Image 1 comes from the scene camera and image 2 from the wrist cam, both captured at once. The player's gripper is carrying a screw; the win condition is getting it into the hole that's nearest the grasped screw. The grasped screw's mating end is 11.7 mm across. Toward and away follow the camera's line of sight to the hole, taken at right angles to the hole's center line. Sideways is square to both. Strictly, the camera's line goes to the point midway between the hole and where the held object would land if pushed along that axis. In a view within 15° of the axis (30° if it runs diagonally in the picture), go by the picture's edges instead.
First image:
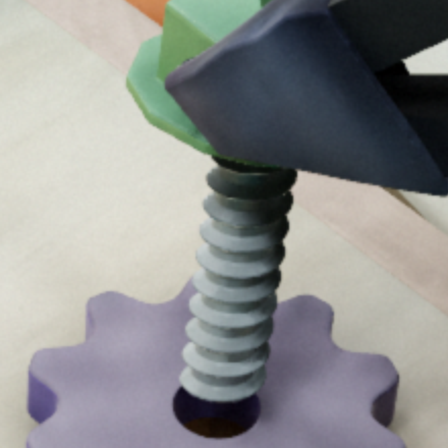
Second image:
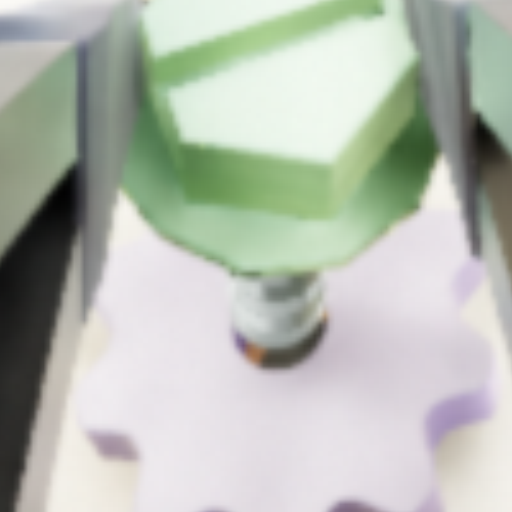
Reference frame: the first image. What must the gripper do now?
Tilt the screw's back end 3° left and 11° towards the camera, pivoting on its leading end. Then push it straight in.
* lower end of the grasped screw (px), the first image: x=218, y=387
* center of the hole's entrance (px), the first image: x=216, y=405
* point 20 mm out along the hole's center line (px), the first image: x=225, y=302
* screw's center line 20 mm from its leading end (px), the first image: x=236, y=265
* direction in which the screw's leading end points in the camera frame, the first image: [-0.14, 0.82, 0.56]
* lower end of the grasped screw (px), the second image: x=272, y=303
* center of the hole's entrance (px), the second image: x=279, y=316
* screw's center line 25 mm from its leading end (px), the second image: x=272, y=201
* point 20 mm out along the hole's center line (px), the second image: x=244, y=240
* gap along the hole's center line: 4 mm
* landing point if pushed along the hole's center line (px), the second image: x=278, y=317
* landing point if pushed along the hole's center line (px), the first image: x=216, y=405
